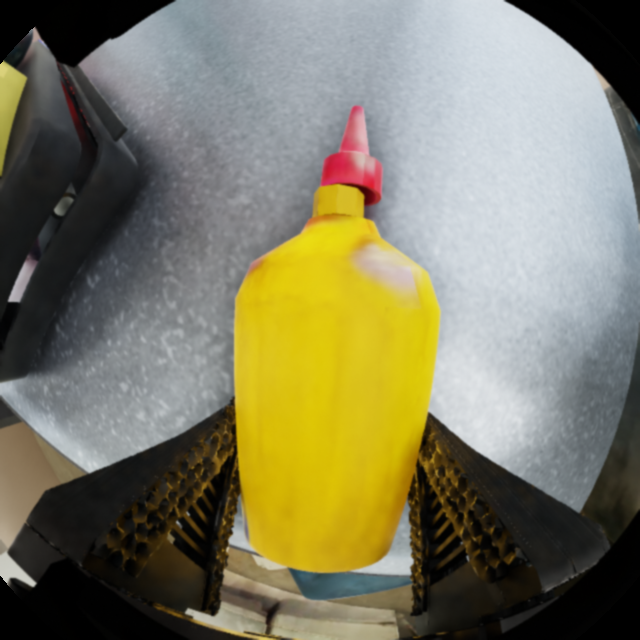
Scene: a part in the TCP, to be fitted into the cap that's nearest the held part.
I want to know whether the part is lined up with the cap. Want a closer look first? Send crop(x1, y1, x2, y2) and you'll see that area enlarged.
crop(220, 150, 420, 350)
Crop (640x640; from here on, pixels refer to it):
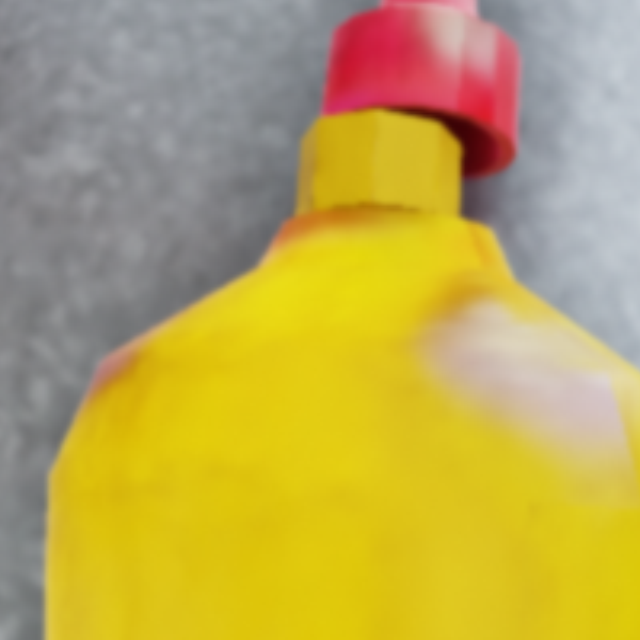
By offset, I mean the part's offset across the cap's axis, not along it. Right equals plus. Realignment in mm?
4 mm
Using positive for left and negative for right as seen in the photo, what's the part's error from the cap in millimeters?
+4 mm
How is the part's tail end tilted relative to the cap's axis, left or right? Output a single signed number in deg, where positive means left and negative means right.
-3
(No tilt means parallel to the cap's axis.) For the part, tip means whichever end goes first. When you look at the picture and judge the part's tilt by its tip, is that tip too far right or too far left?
The tip is too far left.
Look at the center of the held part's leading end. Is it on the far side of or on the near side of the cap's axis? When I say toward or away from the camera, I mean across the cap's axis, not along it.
near side
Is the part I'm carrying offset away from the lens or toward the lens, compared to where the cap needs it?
It's offset toward the lens.
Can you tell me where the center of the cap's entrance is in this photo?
(417, 144)
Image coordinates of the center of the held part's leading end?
(381, 141)
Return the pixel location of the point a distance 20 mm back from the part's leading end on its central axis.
(369, 341)
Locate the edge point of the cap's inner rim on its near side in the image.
(423, 108)
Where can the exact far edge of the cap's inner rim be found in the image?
(412, 175)
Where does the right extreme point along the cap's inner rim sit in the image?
(501, 156)
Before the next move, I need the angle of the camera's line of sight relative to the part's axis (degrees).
67
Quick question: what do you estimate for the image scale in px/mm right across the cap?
10.1
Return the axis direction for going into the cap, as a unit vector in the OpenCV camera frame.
[0.13, -0.99, -0.03]
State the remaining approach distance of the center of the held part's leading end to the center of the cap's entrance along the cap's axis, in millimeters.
1 mm
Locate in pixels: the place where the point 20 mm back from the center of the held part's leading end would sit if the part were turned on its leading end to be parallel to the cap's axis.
(356, 339)
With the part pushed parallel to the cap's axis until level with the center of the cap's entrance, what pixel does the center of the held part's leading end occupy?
(382, 128)
